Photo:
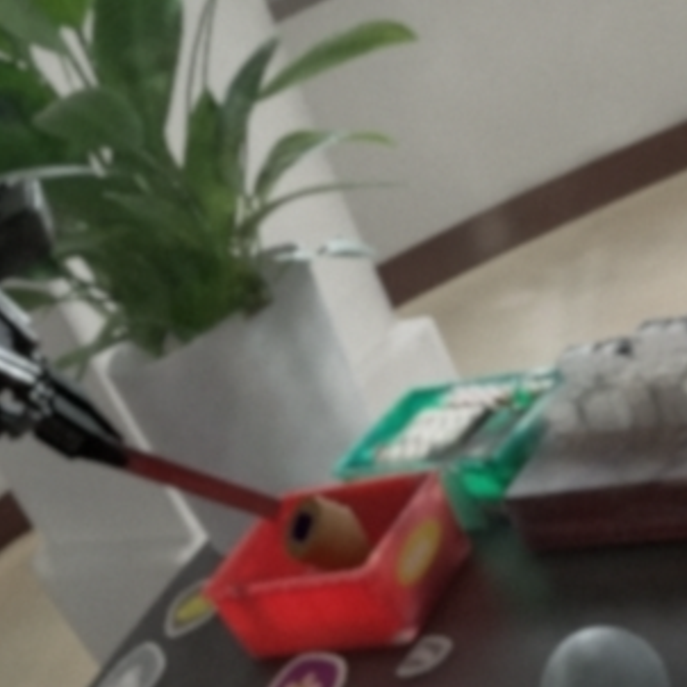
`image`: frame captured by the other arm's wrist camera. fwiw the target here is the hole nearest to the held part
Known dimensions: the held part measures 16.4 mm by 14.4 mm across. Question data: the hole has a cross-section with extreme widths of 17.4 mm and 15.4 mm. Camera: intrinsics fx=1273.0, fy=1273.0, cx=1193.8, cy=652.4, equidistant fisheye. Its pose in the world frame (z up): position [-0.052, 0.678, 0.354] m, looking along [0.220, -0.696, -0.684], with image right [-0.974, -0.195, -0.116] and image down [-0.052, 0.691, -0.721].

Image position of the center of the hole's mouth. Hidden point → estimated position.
[302, 527]

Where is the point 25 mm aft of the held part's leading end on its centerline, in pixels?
[239, 496]

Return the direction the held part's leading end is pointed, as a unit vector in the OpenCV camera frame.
[0.34, 0.19, 0.92]

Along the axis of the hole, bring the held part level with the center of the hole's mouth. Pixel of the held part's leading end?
[301, 519]

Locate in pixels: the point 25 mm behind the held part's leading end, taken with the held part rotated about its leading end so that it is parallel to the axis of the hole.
[241, 494]

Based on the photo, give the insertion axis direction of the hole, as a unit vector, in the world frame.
[-0.06, -0.55, -0.83]

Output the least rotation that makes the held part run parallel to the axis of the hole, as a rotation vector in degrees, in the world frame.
[2, -4, 3]

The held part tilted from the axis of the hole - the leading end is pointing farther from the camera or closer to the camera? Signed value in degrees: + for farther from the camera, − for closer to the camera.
-4.3

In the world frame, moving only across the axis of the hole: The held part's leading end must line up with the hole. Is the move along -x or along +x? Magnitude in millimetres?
Can't tell exactly from this view: probably between 10.0 mm -x and 1.0 mm +x. I'd look again from closer, or from another side.

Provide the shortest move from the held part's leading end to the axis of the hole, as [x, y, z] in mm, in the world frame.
[-2.8, 4.0, -2.5]

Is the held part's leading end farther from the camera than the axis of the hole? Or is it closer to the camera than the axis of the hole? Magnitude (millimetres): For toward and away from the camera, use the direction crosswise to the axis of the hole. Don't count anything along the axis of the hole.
Unclear from this view: somewhere between 0.0 mm and 11.0 mm farther. A closer look or another angle would help.

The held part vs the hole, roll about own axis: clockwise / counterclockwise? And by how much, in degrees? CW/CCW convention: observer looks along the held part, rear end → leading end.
Can't tell exactly from this view: somewhere between 5.0° clockwise and 31.0° counterclockwise. I'd look again from closer, or from another side.

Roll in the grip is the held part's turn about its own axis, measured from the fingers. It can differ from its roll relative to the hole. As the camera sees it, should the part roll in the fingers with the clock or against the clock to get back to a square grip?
with the clock

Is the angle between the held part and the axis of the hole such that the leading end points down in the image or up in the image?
up

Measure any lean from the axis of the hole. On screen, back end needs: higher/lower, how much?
Higher, 3.0°
